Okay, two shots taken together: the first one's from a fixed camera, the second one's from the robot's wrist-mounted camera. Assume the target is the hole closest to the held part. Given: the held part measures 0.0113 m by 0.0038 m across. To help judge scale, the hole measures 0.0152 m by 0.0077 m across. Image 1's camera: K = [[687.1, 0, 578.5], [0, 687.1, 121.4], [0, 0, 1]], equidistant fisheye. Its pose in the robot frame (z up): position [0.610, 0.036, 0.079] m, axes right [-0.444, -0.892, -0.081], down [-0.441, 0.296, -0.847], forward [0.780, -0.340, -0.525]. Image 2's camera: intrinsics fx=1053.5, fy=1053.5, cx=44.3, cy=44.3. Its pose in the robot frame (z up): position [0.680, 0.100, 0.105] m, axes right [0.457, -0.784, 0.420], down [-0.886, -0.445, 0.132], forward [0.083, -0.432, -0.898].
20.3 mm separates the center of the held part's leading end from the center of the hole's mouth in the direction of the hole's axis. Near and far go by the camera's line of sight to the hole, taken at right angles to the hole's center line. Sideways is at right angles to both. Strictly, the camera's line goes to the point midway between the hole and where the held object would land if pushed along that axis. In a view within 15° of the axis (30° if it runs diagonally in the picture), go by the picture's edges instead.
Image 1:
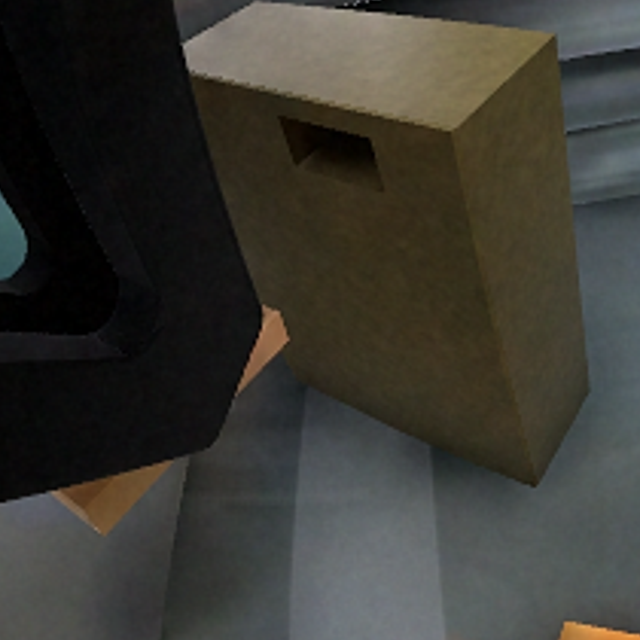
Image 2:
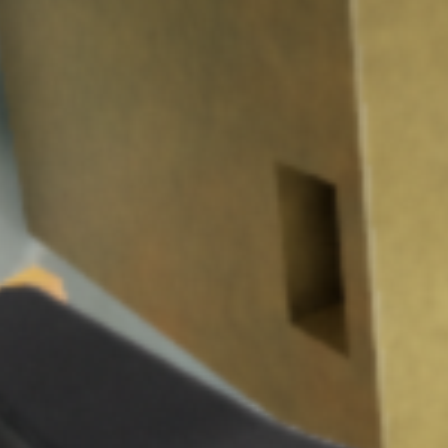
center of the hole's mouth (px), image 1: (329, 153)
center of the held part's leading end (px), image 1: (244, 311)
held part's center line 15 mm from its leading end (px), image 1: (150, 401)
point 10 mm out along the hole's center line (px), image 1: (272, 202)
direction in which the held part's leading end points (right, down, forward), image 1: [0.31, -0.39, 0.87]
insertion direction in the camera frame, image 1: [0.41, -0.51, 0.76]
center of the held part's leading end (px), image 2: (63, 332)
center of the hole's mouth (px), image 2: (311, 257)
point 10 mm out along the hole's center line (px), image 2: (210, 295)
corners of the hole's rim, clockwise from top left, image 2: (274, 160), (335, 184), (349, 359), (289, 323)
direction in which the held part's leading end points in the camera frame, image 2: [0.80, -0.35, 0.49]
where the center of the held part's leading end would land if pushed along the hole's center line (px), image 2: (266, 259)
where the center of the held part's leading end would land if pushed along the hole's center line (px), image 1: (357, 201)
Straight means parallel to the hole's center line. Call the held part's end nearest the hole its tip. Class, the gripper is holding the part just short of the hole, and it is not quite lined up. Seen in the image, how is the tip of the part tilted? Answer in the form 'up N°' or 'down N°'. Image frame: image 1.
down 2°
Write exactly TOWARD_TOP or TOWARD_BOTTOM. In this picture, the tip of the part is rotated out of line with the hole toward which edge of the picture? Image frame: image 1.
TOWARD_BOTTOM
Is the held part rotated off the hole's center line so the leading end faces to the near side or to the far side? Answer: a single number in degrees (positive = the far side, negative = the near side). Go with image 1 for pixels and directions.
11
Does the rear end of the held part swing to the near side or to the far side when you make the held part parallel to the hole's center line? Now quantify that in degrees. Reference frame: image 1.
11° to the far side
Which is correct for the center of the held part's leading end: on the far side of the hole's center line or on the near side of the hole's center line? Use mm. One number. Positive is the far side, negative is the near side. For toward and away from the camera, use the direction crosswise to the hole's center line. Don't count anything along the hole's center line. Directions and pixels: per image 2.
6.8
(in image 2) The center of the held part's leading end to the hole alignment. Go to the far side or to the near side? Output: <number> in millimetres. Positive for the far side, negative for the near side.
-6.8
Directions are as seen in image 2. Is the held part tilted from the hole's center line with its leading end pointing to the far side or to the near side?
far side
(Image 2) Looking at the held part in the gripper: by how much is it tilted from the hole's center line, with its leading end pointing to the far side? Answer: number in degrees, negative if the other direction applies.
4
